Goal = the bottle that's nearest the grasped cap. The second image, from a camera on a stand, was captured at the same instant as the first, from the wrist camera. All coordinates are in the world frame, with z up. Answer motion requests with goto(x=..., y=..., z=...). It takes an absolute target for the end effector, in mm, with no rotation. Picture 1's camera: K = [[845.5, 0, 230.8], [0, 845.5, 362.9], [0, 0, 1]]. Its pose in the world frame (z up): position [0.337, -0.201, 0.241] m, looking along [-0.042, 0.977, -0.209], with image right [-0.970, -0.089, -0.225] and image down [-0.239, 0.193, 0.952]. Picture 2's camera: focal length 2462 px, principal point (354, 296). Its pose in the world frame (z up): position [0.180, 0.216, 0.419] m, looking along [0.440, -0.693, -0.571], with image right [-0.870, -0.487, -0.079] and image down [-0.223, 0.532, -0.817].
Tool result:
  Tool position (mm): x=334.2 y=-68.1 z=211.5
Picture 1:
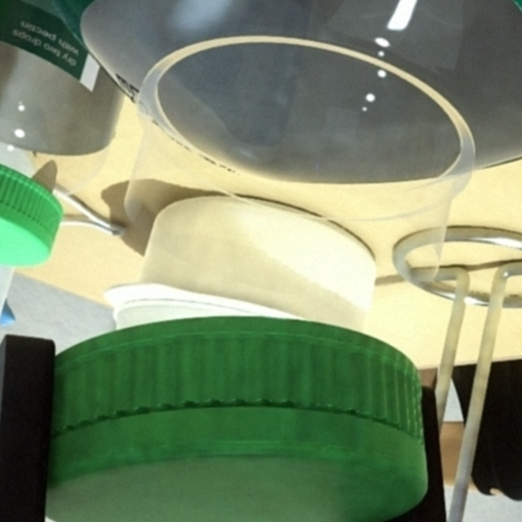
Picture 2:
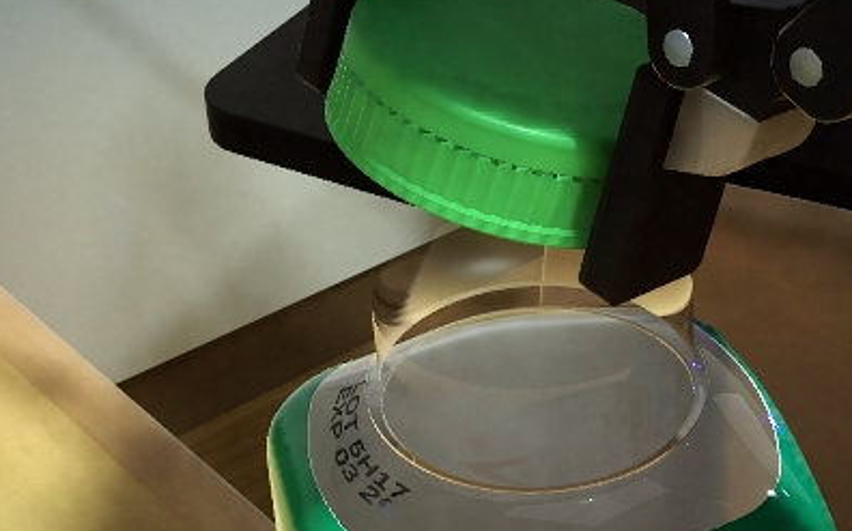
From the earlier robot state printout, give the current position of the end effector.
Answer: x=334.2 y=-68.1 z=211.5
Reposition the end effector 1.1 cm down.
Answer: goto(x=334.2, y=-68.1, z=200.5)
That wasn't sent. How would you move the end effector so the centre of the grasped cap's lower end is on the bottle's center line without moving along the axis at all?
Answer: goto(x=331.7, y=-68.0, z=211.5)
